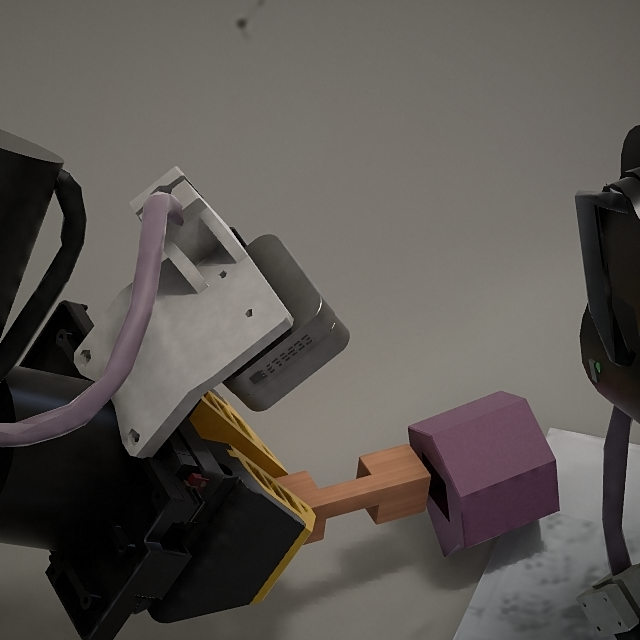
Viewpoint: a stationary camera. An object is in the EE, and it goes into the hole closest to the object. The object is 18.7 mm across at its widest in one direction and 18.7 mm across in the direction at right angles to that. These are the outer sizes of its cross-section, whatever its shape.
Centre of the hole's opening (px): [435, 486]
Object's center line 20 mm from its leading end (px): [368, 490]
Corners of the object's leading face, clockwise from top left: [408, 441], [432, 475], [426, 512], [402, 479]
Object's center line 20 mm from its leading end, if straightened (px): [367, 496]
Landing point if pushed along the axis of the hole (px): [428, 472]
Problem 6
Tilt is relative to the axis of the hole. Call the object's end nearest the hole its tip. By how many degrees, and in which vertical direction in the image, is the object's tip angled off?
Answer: 6° down
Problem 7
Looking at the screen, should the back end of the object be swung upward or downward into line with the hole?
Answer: downward
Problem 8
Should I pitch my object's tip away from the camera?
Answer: No.
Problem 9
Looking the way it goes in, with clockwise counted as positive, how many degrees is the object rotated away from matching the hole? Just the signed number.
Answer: +5
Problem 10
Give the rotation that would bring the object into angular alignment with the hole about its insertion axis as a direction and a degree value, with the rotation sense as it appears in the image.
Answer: anticlockwise 5 deg
